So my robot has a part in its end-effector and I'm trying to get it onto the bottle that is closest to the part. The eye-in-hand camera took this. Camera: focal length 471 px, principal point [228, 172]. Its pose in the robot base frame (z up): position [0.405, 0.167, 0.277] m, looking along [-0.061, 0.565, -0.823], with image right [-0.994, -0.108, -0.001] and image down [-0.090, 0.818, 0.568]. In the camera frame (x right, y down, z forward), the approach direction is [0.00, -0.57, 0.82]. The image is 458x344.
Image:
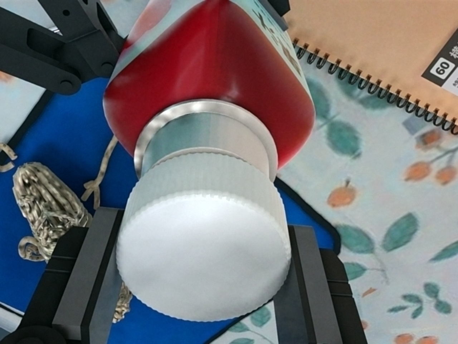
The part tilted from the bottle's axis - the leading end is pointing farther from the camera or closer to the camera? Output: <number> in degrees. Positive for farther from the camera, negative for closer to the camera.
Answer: 2
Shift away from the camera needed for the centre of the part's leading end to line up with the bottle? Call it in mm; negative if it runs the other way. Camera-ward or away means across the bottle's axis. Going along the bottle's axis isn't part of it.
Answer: -5
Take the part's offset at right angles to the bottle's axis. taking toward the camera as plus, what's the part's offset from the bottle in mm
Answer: -5 mm
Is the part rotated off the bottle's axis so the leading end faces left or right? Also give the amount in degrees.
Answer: 1° left
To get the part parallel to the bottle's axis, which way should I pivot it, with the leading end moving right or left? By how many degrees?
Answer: 1° right
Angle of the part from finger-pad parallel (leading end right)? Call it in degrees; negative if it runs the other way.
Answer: 0
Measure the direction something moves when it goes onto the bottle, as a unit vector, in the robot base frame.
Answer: [0.00, 0.00, -1.00]
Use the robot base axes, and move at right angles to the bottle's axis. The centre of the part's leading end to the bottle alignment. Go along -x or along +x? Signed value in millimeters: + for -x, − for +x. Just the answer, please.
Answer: -1
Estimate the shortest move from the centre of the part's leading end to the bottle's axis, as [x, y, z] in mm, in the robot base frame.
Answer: [0.9, -4.9, 0.0]
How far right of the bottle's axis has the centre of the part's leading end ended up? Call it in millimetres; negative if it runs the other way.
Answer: 1
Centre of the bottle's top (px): [204, 202]
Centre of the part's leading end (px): [205, 220]
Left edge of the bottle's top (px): [137, 198]
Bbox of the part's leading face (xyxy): [126, 152, 284, 277]
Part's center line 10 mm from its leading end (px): [204, 246]
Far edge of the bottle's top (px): [200, 250]
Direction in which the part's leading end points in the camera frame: [-0.01, -0.54, 0.84]
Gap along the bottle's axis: 1 mm
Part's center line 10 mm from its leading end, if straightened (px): [204, 247]
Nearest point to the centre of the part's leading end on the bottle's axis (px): [203, 205]
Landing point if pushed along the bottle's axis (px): [205, 217]
